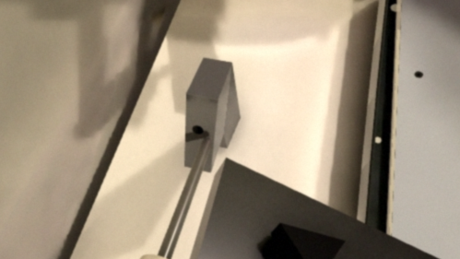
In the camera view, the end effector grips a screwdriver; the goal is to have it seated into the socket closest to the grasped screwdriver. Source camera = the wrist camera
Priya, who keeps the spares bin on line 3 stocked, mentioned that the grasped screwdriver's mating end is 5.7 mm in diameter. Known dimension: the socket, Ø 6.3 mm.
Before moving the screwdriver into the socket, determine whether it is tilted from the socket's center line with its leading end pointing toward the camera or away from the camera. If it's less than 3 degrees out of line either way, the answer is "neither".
neither

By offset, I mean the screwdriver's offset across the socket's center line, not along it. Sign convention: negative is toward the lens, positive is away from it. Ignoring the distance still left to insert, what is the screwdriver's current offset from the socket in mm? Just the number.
-1.8

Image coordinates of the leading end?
[209, 134]

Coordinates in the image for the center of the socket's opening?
[197, 129]

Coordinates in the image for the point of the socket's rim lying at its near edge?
[199, 125]

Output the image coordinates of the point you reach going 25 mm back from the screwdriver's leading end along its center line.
[197, 167]

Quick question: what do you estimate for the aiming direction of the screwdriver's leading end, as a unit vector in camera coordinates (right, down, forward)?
[0.32, -0.62, 0.72]

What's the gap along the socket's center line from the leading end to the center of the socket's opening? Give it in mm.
2.0 mm

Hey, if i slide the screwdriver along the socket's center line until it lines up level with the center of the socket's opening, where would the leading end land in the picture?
[210, 132]

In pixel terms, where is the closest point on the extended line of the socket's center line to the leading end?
[196, 132]
